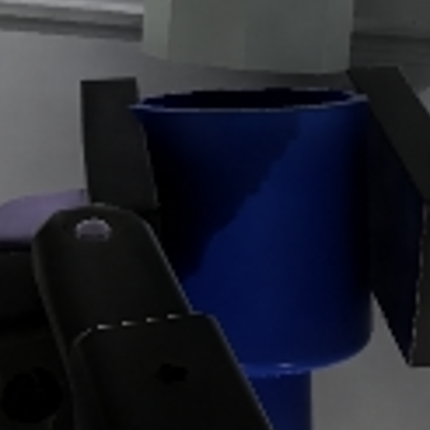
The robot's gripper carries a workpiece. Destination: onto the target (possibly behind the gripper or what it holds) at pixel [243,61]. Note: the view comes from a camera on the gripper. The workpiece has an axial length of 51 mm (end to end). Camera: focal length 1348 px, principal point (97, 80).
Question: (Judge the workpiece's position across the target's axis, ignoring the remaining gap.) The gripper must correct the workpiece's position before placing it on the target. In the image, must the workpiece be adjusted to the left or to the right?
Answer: To the left
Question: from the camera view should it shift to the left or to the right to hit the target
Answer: to the left
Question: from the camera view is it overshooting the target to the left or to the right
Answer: to the right
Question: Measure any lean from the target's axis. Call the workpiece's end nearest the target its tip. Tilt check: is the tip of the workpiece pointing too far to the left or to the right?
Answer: left
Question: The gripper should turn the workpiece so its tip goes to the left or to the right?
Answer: So the tip goes to the right.
